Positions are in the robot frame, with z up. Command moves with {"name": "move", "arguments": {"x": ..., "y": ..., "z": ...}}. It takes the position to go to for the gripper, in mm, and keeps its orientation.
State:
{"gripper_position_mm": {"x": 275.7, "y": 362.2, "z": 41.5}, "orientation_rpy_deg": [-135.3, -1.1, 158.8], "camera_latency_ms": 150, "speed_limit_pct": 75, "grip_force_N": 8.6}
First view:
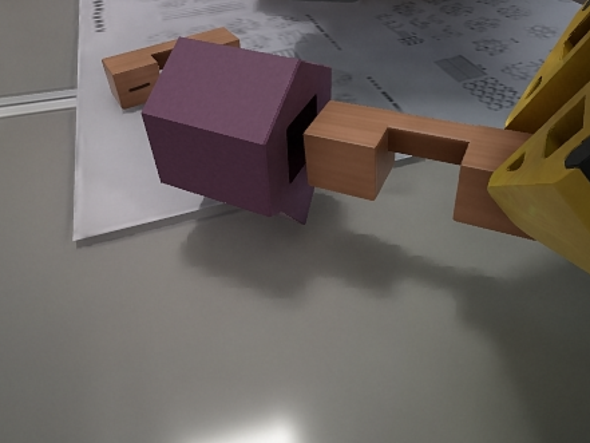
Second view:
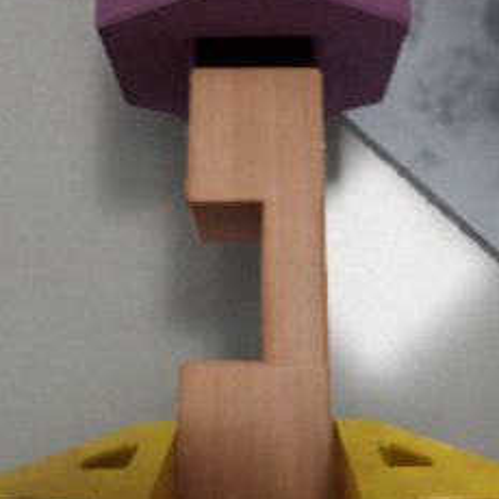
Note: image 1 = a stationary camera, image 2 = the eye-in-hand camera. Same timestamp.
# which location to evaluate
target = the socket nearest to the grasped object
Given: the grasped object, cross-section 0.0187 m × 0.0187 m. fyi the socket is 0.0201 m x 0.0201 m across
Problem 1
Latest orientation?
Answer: [-135.3, -1.1, 158.8]
